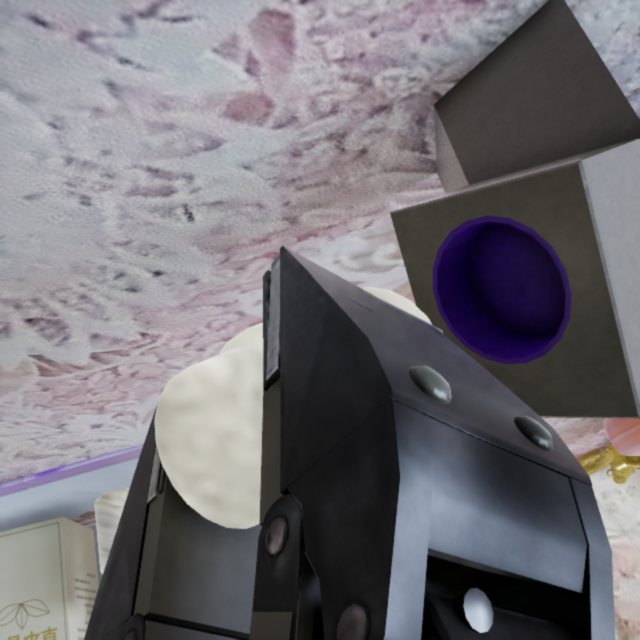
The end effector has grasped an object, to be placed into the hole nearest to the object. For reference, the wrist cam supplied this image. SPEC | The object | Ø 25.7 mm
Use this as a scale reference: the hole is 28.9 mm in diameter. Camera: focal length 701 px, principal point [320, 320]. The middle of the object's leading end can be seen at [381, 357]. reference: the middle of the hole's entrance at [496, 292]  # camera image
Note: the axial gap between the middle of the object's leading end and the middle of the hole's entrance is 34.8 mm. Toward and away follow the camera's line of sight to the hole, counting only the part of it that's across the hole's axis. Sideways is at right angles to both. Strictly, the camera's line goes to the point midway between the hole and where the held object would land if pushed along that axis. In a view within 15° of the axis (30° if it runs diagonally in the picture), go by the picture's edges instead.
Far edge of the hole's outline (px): [447, 319]
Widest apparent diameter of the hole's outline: 143 px
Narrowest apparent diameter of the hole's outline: 121 px
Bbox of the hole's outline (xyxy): [437, 222, 564, 358]
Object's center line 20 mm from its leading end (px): [316, 393]
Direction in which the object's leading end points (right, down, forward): [0.56, -0.23, 0.79]
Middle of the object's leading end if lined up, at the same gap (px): [394, 349]
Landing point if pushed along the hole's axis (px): [484, 299]
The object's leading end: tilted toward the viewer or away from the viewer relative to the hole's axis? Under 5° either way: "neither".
Away
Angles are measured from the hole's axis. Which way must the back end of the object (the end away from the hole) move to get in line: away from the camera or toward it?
Away from the camera
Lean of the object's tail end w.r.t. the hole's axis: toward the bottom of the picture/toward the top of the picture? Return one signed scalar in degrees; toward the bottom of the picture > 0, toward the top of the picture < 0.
-0.2
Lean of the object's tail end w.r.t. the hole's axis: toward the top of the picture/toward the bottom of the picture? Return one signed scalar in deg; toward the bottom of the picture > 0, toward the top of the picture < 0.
-0.2
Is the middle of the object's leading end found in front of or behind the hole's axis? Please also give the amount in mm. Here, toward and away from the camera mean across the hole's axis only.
3.6 mm behind
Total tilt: 10.8°
